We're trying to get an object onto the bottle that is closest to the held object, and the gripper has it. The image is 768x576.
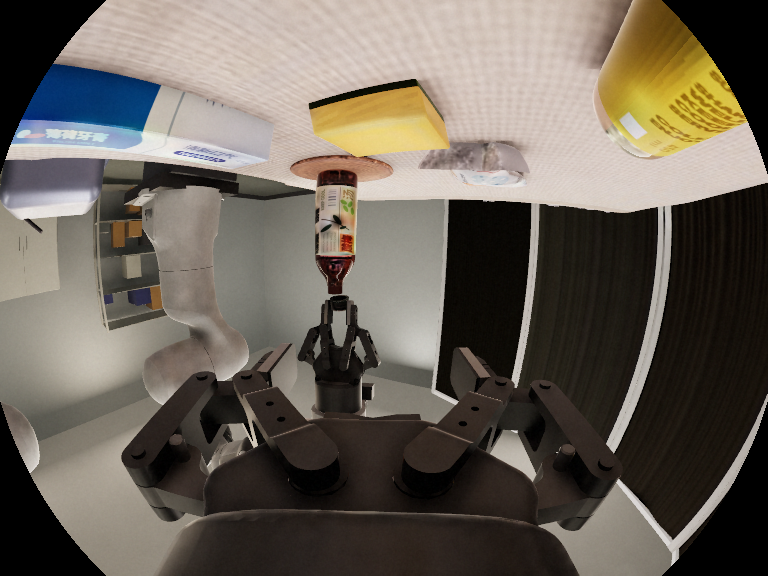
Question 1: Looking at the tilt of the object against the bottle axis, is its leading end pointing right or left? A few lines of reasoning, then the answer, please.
Leading end at (339, 297)
10 mm back along its center line: (339, 303)
If it were straight, that would be at (339, 304)
The difference has a component of 0.5 px right
At about 0.64 px/mm, that's 0.5 / 0.64 = 0.8 mm
Its tail end leans asin(0.8 / 10) = 5° that way, so its leading end points left
Answer: left
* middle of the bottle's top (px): (335, 293)
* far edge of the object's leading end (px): (339, 294)
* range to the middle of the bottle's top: 43.4 cm
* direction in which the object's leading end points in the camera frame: [-0.04, -0.95, -0.30]
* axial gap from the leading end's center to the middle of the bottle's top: 6.7 mm
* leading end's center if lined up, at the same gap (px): (335, 297)
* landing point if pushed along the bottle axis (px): (339, 293)
